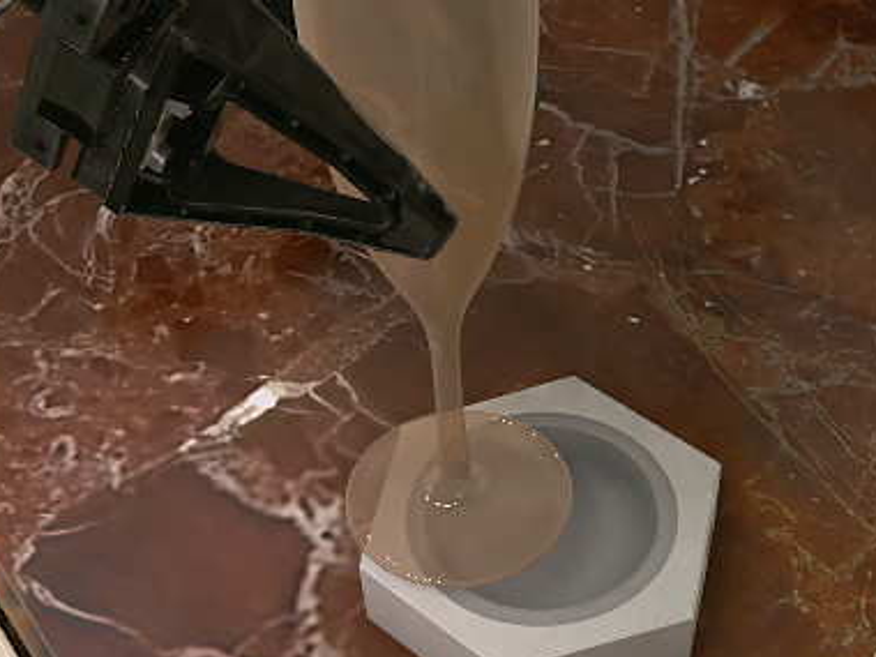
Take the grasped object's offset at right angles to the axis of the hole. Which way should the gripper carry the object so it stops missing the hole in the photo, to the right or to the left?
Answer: It should carry it to the right.

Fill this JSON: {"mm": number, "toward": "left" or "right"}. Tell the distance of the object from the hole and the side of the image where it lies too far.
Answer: {"mm": 24, "toward": "left"}

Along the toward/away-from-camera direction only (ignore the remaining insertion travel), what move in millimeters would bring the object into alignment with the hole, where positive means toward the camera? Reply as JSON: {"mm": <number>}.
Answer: {"mm": 4}

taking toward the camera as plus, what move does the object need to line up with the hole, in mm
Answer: +4 mm
